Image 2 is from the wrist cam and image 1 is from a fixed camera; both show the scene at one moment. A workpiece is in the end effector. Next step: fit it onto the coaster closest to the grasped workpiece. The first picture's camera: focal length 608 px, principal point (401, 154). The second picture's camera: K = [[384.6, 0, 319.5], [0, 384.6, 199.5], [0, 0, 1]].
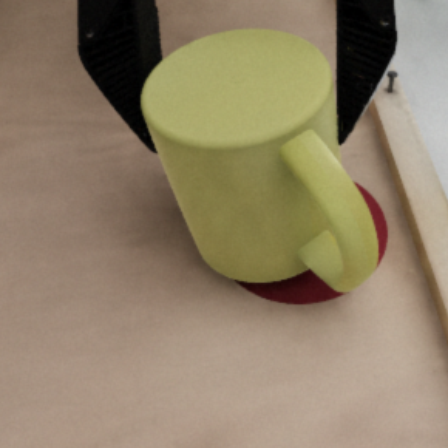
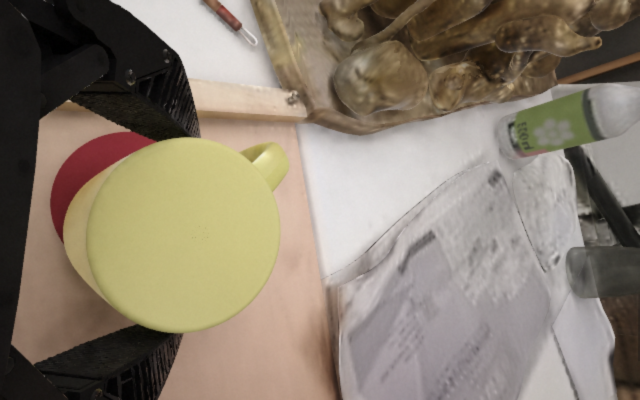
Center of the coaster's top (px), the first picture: (303, 229)
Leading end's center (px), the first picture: (271, 220)
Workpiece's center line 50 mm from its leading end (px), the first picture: (254, 153)
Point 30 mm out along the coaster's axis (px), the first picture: (303, 192)
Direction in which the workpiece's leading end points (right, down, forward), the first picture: [0.01, 0.70, 0.71]
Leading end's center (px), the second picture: (141, 229)
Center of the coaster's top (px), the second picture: (140, 203)
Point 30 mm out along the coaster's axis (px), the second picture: (153, 195)
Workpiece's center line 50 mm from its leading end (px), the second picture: (166, 232)
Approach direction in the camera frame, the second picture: [-0.61, 0.15, 0.78]
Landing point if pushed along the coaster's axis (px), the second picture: (138, 230)
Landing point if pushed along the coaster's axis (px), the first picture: (271, 228)

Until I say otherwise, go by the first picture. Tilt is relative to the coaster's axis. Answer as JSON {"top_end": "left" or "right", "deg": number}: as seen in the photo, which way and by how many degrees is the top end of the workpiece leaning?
{"top_end": "left", "deg": 7}

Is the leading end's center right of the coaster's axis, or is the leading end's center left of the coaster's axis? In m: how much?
Left, 0.017 m
